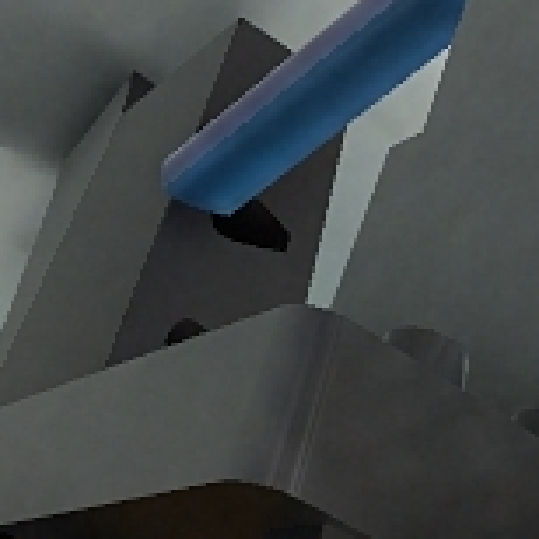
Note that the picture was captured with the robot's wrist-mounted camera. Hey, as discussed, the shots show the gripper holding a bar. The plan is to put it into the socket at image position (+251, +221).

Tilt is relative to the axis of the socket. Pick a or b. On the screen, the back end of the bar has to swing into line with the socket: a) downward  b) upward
a

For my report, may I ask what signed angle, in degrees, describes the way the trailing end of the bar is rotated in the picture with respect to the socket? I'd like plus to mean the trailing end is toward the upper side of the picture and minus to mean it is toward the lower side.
+2°

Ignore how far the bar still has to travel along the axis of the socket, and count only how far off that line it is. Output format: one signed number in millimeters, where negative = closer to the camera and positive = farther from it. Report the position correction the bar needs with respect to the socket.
7.8

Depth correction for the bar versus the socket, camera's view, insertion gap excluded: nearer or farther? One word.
farther

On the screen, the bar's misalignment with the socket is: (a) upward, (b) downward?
(a) upward

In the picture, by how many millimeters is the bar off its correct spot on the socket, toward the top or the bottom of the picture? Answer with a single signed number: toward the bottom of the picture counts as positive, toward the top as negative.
-9.1 mm

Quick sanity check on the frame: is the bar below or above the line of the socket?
Above

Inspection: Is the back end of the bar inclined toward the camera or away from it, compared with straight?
The back end is inclined 5° away from the camera.
